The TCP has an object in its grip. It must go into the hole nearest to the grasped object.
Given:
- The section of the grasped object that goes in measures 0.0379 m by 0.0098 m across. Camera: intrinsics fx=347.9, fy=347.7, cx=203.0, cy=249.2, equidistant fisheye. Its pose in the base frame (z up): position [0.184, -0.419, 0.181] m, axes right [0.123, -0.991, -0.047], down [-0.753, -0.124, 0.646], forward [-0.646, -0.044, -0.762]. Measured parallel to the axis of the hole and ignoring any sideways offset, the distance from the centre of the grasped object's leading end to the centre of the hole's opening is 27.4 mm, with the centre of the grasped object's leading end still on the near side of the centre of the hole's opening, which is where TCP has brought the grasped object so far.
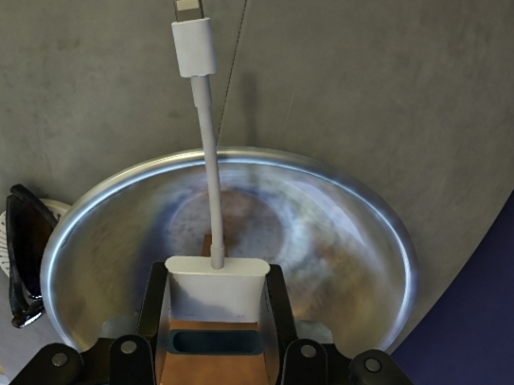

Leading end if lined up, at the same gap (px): (216, 305)
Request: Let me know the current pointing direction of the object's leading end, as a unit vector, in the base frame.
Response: [-0.99, -0.11, -0.02]
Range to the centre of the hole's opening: 16.8 cm
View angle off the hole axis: 34 deg
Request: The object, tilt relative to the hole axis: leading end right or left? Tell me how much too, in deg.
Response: Left, 1 deg
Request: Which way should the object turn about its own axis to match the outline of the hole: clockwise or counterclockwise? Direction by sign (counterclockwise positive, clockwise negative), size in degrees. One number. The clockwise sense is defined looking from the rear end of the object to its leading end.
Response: 1
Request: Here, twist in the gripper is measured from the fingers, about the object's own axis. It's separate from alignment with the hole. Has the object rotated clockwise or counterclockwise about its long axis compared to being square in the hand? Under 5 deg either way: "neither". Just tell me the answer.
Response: neither
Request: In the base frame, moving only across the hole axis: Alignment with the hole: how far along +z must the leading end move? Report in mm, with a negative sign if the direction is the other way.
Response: -4.9
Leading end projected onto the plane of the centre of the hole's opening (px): (213, 350)
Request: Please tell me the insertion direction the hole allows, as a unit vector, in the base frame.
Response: [-0.99, -0.12, 0.00]
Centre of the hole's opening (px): (214, 342)
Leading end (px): (215, 314)
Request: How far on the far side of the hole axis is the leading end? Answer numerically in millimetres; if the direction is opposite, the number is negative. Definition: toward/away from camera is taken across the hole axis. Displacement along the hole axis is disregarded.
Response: -4.9
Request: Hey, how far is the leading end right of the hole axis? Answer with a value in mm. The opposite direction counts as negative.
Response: -0.3
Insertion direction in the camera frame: [0.00, 0.76, 0.65]
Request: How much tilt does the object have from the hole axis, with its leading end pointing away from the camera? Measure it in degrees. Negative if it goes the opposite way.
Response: 1
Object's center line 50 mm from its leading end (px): (220, 214)
